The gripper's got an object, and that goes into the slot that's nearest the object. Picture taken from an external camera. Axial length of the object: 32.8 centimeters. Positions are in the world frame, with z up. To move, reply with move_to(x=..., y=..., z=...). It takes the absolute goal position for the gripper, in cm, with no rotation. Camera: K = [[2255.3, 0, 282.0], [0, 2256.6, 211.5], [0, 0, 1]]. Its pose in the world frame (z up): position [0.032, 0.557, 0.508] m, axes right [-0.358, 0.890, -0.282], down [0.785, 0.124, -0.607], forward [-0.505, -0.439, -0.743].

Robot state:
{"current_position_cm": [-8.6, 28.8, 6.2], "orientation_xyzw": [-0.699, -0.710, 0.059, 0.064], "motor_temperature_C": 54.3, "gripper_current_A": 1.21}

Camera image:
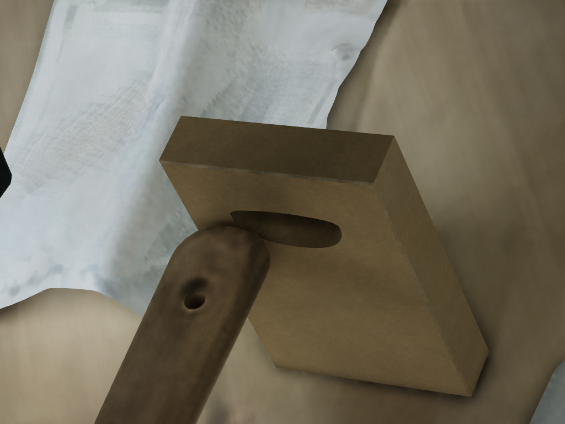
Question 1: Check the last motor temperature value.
54.3 C
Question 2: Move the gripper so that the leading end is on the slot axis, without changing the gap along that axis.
move_to(x=-8.6, y=30.4, z=6.6)
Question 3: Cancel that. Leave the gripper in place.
move_to(x=-8.6, y=28.8, z=6.2)
